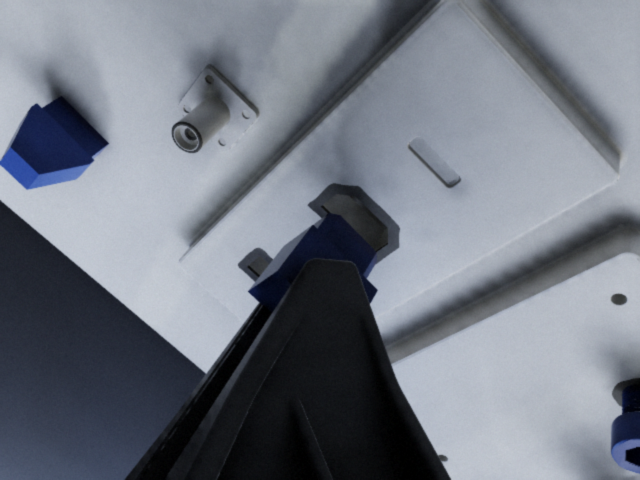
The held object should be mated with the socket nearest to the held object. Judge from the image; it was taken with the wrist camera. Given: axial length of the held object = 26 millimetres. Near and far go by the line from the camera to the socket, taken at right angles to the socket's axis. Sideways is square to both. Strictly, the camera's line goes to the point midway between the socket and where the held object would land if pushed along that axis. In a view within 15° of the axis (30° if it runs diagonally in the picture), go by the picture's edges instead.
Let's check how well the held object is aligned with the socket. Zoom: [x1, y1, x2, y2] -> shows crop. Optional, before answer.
[290, 170, 460, 340]
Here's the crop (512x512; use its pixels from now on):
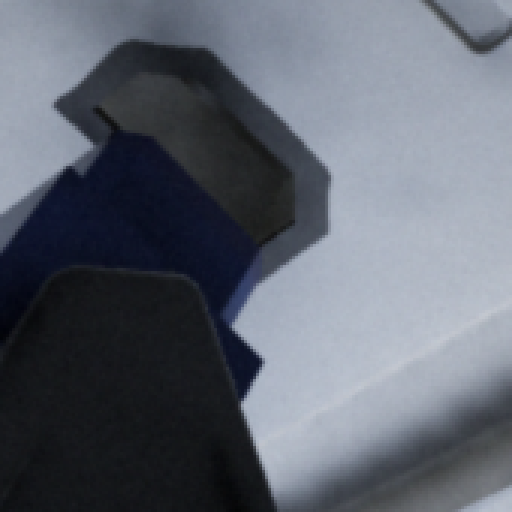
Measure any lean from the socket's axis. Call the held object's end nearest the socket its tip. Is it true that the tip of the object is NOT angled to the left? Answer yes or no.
yes
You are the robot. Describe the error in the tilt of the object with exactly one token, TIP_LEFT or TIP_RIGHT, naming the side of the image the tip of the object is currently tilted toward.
TIP_RIGHT
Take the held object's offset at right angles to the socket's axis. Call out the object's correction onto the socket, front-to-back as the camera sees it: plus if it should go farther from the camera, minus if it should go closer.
+1.5 mm
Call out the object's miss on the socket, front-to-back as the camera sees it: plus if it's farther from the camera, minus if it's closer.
-1.5 mm
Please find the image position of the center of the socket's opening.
(204, 156)
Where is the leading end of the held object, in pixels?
(175, 212)
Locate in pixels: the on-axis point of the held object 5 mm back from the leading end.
(149, 251)
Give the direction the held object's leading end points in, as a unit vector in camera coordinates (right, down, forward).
[0.43, -0.59, 0.68]
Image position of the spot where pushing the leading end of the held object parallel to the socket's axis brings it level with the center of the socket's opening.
(213, 145)
